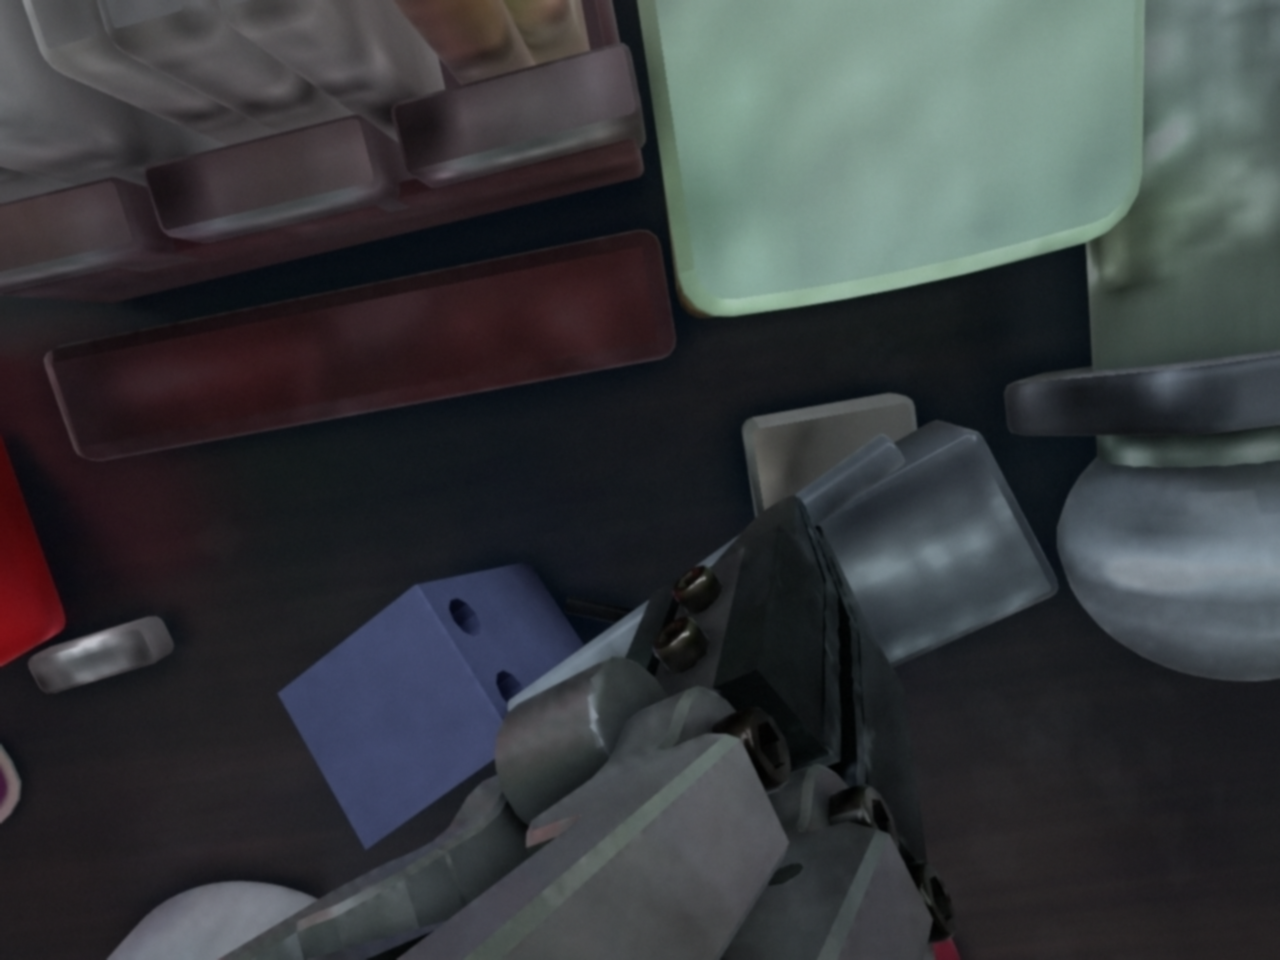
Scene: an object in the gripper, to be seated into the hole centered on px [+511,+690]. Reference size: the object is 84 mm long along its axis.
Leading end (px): (517, 714)
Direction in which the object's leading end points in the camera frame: [-0.78, 0.60, 0.18]
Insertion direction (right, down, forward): [-0.78, 0.60, 0.17]
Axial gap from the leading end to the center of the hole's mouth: 2.3 mm
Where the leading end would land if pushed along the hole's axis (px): (508, 721)
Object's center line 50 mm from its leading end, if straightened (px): (728, 563)
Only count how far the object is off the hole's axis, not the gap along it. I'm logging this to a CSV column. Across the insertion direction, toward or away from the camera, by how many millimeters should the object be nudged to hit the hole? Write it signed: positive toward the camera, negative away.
-7.3
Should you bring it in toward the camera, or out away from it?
Out away from it
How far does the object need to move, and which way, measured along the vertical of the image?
4.5 mm toward the top
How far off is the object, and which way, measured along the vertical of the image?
4.5 mm toward the bottom
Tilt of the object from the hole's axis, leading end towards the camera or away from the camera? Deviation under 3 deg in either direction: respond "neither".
neither
